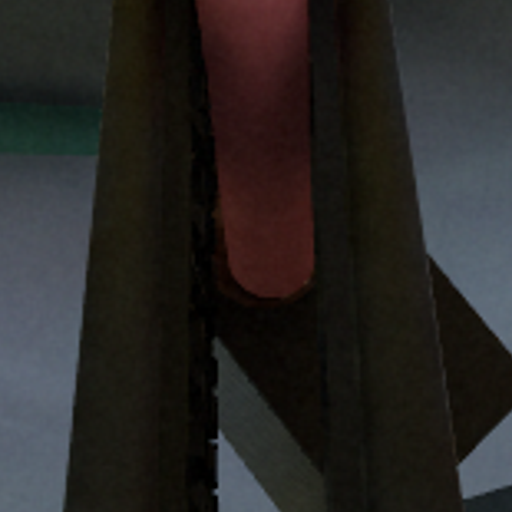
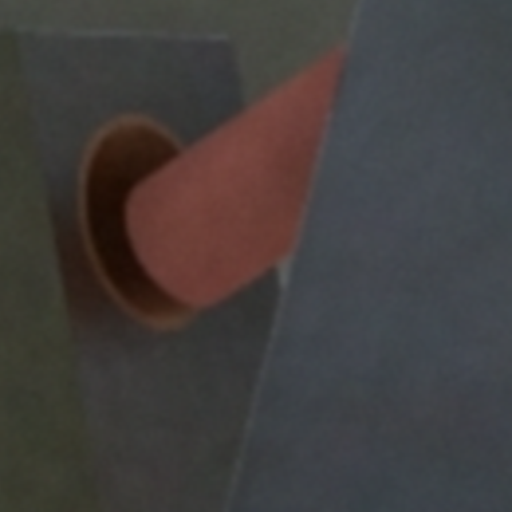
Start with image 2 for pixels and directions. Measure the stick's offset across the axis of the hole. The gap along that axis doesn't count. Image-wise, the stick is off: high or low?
Low

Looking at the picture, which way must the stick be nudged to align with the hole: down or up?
Up

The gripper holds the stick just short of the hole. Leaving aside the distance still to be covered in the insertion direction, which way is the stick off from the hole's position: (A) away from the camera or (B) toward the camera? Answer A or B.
B

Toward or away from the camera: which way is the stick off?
Toward the camera

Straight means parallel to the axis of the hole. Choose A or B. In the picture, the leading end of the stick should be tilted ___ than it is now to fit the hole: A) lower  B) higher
B

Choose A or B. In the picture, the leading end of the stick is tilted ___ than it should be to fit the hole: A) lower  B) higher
A

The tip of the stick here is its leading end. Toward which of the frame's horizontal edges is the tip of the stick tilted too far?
Toward the bottom edge
